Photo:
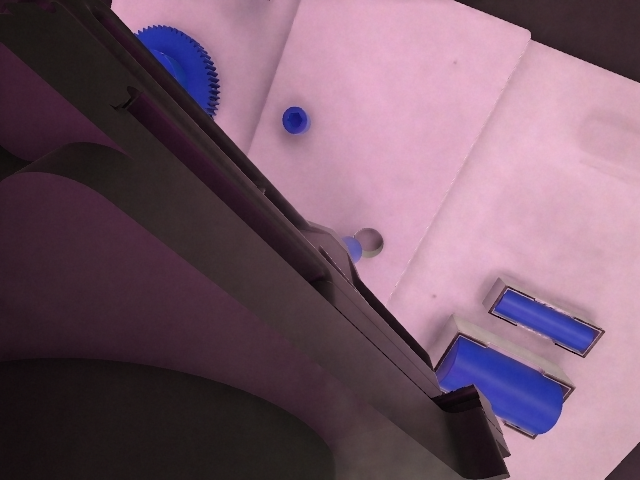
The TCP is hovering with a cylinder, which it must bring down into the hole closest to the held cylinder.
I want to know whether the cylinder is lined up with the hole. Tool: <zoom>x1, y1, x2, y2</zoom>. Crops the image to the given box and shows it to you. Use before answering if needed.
<zoom>270, 200, 390, 320</zoom>
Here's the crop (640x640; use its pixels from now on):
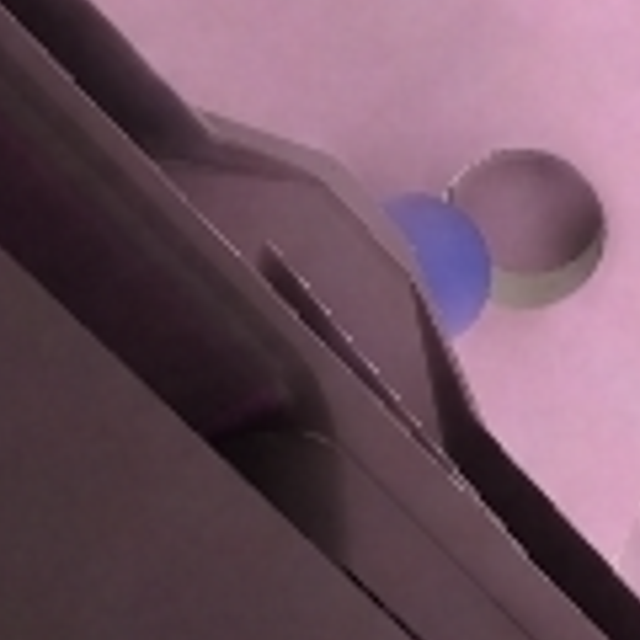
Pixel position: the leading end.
(416, 270)
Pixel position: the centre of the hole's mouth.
(521, 230)
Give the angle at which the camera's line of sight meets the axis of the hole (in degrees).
14
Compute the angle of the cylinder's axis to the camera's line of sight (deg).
17
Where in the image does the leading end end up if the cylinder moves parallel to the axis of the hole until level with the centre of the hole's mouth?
(421, 258)
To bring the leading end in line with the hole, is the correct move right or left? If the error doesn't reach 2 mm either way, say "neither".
Right
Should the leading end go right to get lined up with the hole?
Yes
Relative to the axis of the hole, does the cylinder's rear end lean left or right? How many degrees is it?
Can't tell exactly from this view: somewhere between 33° left and 1° right. A closer look or another angle would help.
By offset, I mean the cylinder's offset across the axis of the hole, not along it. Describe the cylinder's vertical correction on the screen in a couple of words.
Move it up
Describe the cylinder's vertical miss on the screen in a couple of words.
Too far down
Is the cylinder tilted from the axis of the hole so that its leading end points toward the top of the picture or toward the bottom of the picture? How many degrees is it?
Can't tell exactly from this view: probably between 21° up and 13° down. I'd look again from closer, or from another side.
